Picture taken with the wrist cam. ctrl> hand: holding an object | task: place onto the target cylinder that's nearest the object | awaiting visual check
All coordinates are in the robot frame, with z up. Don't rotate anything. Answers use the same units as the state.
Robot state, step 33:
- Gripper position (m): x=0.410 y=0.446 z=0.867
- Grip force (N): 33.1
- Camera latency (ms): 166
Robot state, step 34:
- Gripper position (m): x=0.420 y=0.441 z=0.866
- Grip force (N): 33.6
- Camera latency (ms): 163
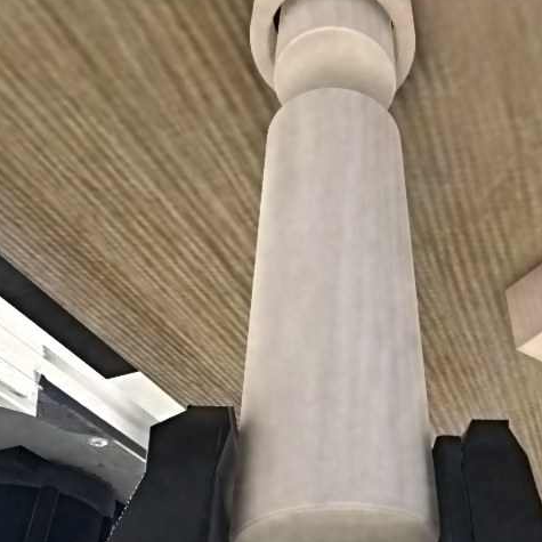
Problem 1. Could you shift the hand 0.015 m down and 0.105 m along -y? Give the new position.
x=0.420 y=0.336 z=0.851
